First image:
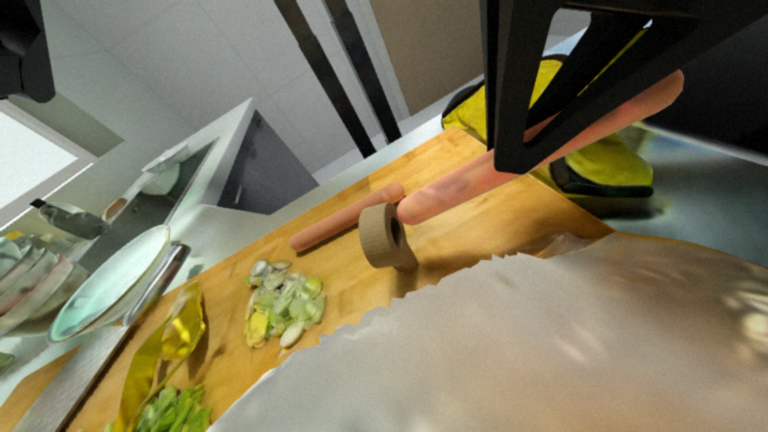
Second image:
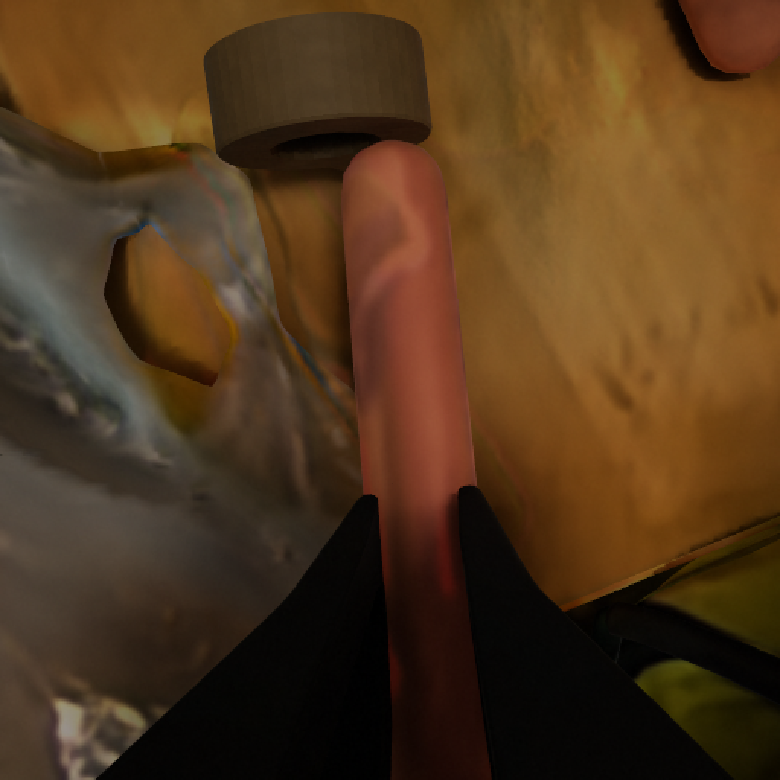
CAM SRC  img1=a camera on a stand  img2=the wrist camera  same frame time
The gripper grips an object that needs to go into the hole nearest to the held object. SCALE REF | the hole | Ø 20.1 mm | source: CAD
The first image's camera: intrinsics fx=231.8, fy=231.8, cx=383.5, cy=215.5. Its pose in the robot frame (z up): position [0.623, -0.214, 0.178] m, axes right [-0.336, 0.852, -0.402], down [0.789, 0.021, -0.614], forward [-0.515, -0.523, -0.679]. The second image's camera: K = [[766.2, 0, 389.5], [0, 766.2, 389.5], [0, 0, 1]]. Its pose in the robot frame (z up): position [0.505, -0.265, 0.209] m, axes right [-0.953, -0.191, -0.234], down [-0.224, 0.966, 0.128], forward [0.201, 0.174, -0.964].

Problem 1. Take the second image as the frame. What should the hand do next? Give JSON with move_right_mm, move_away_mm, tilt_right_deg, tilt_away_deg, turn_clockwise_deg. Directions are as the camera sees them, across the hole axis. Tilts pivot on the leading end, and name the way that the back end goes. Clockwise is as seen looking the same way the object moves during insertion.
{"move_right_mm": -11.3, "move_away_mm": 3.2, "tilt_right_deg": 2, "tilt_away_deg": 16, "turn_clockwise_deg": 0}
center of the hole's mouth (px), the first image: (396, 232)
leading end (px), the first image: (399, 217)
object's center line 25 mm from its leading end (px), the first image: (433, 199)
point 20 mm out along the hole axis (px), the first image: (428, 225)
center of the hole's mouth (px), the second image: (325, 146)
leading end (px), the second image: (388, 145)
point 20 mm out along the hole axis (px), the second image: (339, 256)
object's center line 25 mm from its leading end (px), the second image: (400, 278)
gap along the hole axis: 1.8 mm
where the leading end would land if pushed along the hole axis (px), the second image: (387, 134)
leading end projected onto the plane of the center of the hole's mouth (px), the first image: (396, 217)

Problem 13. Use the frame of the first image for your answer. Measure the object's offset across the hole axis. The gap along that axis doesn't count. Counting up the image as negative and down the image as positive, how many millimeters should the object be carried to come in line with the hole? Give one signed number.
+9.1 mm
